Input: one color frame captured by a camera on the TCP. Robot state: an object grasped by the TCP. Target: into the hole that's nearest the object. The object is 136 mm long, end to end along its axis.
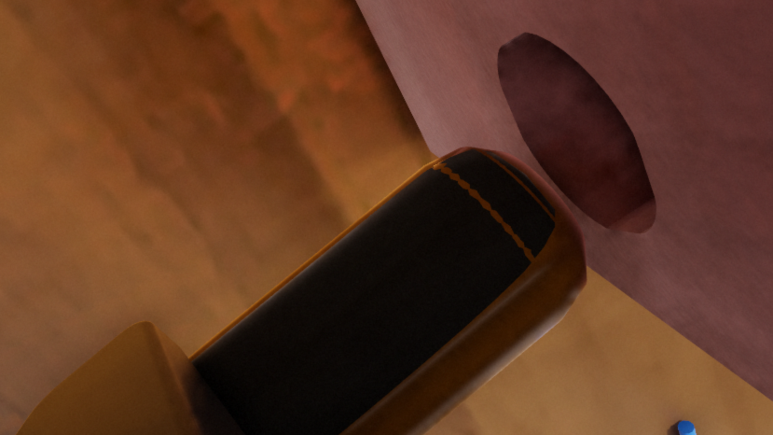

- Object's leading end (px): (543, 196)
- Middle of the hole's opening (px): (568, 136)
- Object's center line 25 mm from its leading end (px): (298, 397)
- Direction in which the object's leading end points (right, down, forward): [0.77, -0.63, 0.02]
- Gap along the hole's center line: 3 mm
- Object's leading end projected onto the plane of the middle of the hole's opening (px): (578, 173)

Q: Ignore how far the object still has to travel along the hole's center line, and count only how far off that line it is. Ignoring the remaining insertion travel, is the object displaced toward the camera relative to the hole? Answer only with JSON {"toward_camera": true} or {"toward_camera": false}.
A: {"toward_camera": false}

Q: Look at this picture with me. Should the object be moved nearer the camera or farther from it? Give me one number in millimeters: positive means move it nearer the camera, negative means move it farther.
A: +3 mm

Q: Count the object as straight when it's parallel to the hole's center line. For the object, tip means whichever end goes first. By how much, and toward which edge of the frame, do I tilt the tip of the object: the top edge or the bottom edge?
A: 6.7° toward the bottom edge

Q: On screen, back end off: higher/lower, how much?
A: Lower, 6.7°

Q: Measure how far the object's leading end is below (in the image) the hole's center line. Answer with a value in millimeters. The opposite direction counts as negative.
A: 3
